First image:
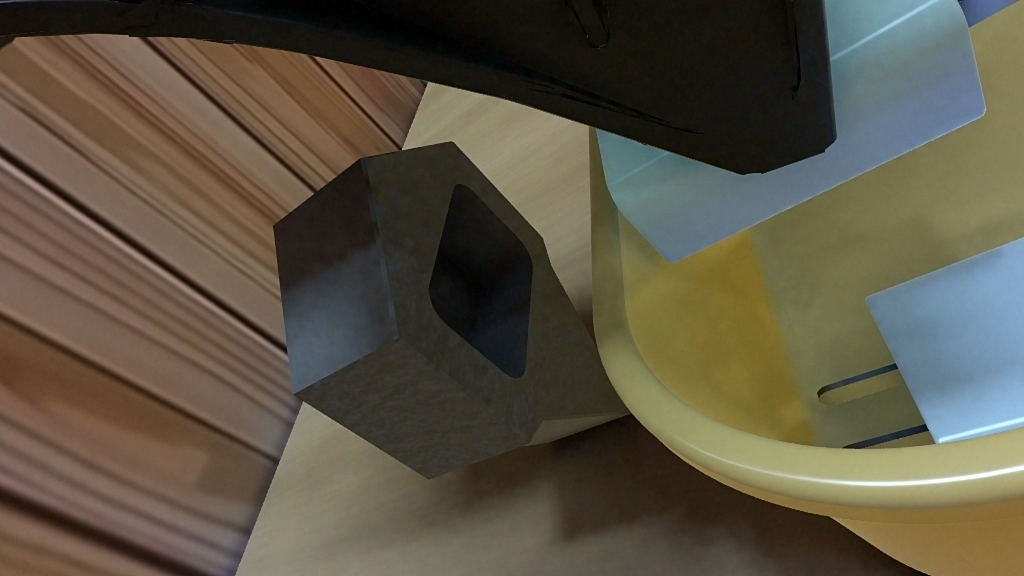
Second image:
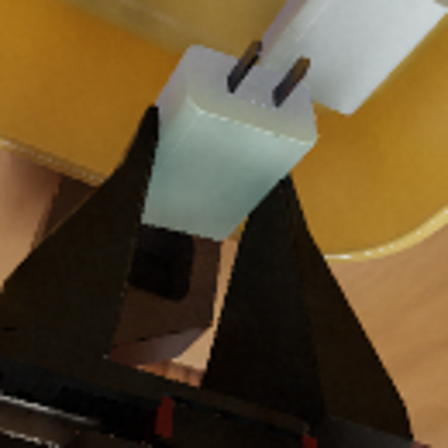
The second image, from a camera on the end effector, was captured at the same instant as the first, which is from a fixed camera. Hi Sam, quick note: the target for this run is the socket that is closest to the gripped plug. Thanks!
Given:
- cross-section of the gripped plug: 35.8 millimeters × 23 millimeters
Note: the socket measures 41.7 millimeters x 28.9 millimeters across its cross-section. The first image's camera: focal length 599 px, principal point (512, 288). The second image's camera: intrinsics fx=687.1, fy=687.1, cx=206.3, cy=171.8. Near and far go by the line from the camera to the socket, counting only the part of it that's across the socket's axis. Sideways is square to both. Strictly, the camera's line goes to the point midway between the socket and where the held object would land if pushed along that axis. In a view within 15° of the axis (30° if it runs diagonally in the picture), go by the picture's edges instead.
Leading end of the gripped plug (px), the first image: (628, 168)
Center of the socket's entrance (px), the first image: (488, 275)
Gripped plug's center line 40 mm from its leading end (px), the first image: (860, 33)
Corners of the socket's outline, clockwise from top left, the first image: (457, 174), (533, 254), (523, 389), (423, 305)
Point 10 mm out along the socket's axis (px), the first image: (525, 255)
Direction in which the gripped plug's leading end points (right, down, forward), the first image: [-0.78, 0.41, 0.48]
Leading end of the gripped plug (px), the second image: (174, 197)
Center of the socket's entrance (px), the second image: (136, 249)
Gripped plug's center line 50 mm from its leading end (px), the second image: (258, 87)
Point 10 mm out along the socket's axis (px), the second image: (147, 234)
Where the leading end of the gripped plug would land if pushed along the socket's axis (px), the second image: (129, 258)
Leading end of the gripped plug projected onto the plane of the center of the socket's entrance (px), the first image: (475, 256)

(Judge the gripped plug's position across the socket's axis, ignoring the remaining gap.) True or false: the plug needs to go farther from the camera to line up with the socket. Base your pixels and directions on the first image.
True

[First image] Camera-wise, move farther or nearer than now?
Farther

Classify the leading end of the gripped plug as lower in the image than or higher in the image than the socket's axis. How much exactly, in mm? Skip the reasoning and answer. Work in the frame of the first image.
Higher, 4.8 mm

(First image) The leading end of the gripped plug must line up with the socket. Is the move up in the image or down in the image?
Down

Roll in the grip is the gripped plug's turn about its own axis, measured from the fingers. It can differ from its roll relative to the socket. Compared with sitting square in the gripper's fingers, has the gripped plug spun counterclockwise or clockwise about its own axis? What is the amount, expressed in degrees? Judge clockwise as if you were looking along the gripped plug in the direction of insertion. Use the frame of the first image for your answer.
Counterclockwise, 8°

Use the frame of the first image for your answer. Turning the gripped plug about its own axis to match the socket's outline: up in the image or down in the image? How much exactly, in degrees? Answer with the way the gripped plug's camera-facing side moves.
Up, 10°

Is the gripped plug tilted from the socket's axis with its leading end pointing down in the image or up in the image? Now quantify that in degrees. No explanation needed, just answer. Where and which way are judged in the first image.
0°

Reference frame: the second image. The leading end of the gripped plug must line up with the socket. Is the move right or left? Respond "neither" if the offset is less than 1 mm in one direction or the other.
neither

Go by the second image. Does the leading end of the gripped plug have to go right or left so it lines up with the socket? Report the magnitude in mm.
Right, 0.1 mm

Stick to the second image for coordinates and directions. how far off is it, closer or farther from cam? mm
closer, 4.9 mm

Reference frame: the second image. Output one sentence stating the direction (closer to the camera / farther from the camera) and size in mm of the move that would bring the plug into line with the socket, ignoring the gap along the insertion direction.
Move it 4.9 mm farther from the camera.
